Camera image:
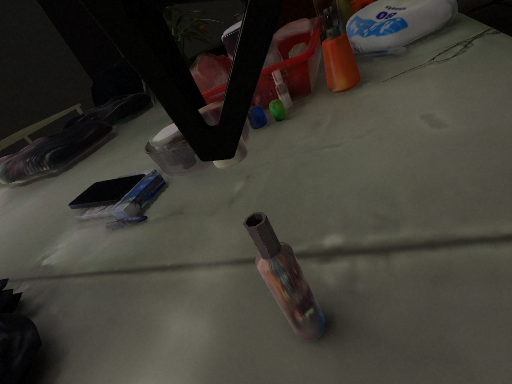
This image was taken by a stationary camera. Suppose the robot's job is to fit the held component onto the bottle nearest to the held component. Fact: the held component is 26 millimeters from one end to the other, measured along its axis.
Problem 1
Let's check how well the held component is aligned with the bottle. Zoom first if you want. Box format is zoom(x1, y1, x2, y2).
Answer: zoom(160, 80, 330, 250)
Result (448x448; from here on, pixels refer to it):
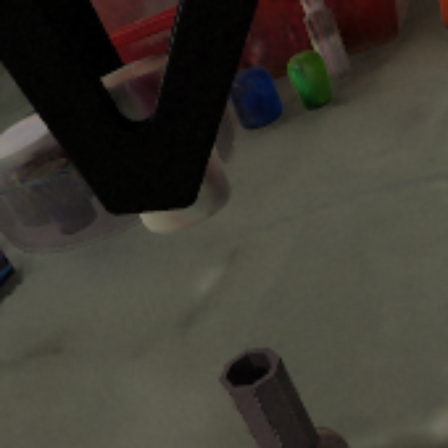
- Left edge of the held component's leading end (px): [147, 230]
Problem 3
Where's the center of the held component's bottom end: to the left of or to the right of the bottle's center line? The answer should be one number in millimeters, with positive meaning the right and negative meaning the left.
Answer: 3.7
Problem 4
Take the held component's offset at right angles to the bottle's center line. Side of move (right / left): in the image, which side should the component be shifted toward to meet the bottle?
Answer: Left
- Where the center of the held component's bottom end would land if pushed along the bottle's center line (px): [256, 342]
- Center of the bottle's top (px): [249, 368]
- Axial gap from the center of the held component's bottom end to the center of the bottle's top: 31.6 mm
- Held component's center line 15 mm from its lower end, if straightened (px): [152, 136]
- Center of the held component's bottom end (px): [190, 210]
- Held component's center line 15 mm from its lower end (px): [155, 134]
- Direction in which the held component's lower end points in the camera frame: [0.35, 0.81, 0.48]
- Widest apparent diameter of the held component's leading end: 94 px
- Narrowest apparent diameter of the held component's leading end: 34 px
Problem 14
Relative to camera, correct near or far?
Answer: Near
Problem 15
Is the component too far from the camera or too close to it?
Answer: Too far from the camera, by 7.0 mm.
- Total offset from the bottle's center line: 7.9 mm
